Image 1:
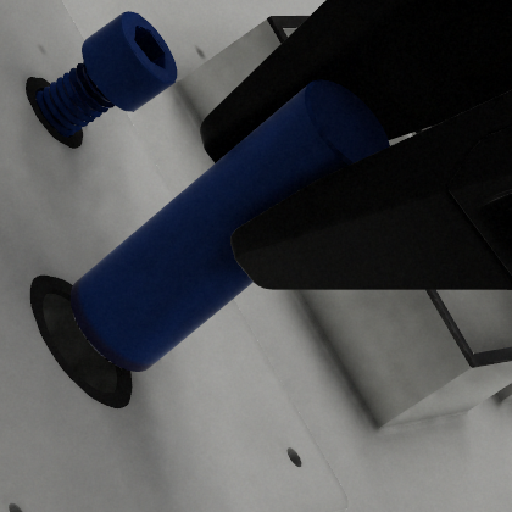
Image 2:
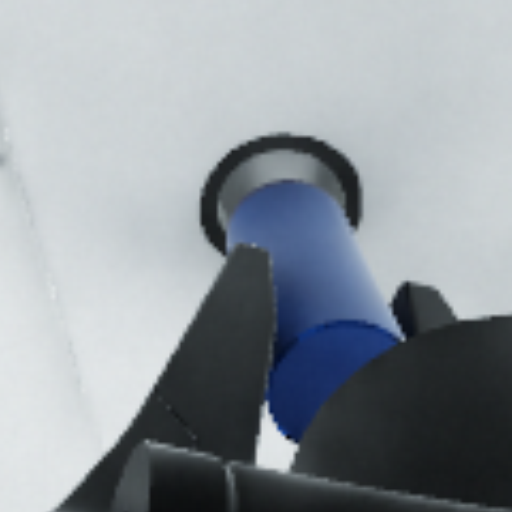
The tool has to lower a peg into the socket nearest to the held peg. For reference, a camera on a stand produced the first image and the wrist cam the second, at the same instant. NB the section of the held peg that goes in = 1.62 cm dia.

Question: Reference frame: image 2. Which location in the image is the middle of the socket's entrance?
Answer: (281, 207)

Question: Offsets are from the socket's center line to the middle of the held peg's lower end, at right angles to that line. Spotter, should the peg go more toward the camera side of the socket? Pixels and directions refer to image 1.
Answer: Yes

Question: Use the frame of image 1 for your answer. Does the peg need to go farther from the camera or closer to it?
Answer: Closer to the camera, by 2.2 mm.

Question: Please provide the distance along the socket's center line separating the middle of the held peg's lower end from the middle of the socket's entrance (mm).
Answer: 4.0

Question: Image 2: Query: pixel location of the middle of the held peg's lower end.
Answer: (286, 234)

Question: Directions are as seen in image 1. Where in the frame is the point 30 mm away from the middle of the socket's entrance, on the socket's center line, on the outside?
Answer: (243, 231)

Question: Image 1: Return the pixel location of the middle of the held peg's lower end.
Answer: (110, 326)

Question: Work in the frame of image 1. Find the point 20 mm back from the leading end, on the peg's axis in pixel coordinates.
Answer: (204, 247)

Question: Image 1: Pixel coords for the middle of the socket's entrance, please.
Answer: (82, 341)

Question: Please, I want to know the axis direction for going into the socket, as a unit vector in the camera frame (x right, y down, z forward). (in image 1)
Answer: [-0.74, 0.52, 0.43]

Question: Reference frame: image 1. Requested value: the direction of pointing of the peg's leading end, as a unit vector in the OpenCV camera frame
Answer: [-0.63, 0.56, 0.53]

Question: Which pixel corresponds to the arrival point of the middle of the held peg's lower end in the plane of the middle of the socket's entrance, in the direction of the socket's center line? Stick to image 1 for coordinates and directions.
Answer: (89, 340)

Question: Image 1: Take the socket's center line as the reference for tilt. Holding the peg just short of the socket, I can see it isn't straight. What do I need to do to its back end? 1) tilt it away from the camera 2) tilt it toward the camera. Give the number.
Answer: 1

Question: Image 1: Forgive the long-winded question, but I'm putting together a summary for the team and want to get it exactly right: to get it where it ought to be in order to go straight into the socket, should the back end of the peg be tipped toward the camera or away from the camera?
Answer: Away

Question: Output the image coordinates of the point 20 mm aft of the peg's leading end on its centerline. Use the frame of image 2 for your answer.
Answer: (306, 288)

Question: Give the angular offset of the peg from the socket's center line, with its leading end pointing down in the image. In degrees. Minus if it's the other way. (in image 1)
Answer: 5

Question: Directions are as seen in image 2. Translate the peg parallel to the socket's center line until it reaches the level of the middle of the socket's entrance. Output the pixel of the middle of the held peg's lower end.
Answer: (284, 221)
